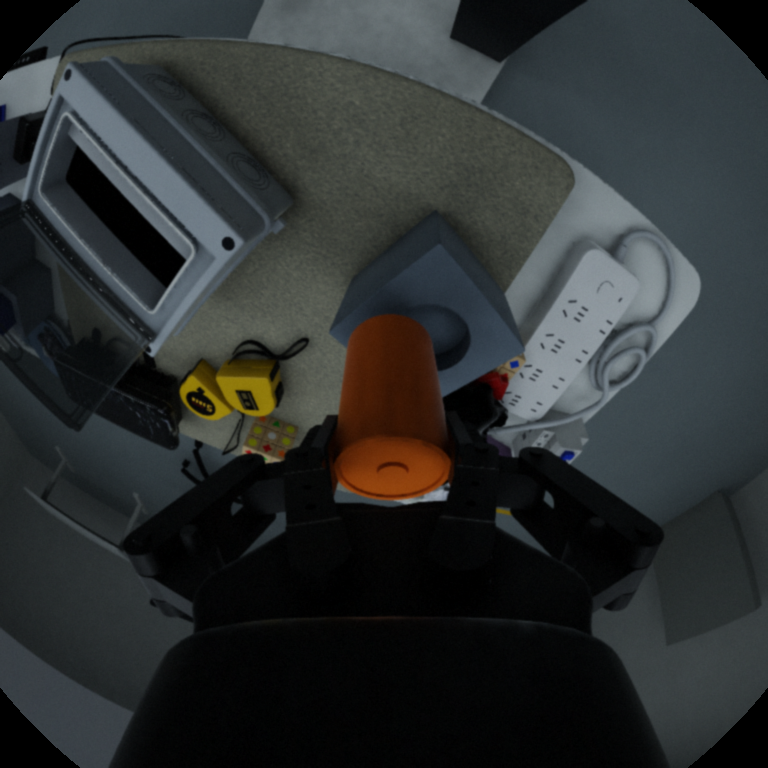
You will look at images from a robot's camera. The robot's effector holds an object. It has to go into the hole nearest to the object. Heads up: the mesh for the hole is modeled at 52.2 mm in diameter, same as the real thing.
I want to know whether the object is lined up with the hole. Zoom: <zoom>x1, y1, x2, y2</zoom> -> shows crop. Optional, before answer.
<zoom>250, 250, 550, 550</zoom>
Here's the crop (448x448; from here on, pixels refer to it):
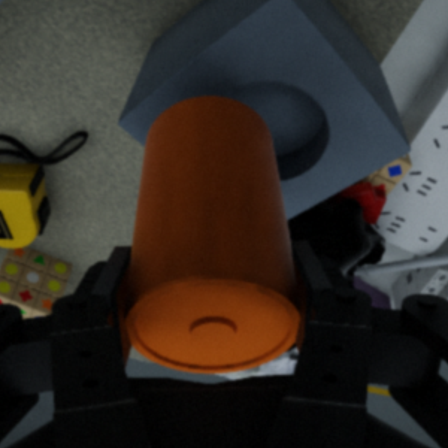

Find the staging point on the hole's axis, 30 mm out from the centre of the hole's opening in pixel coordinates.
[266, 182]

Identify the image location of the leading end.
[209, 149]

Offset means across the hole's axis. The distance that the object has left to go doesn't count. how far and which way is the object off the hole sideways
22.6 mm left

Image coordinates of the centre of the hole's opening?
[267, 135]

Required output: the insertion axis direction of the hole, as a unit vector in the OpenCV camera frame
[0.11, -0.68, 0.73]

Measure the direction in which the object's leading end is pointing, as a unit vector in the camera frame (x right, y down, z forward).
[0.00, -0.68, 0.73]

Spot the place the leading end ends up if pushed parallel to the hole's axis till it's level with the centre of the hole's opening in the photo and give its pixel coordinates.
[214, 118]

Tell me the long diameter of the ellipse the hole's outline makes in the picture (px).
124 px

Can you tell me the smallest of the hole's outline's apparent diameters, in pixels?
100 px

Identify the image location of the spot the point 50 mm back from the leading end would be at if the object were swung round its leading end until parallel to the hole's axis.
[193, 248]

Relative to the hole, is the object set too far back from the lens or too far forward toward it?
Too far forward toward the lens, 6.8 mm.

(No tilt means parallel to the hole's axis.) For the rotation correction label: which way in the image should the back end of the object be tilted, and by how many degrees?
Left, 6°

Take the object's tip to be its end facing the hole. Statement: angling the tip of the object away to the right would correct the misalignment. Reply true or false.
true

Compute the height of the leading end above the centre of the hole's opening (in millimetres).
21.6 mm

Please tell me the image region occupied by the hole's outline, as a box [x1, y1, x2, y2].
[205, 82, 328, 182]

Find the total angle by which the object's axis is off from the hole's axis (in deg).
6 deg
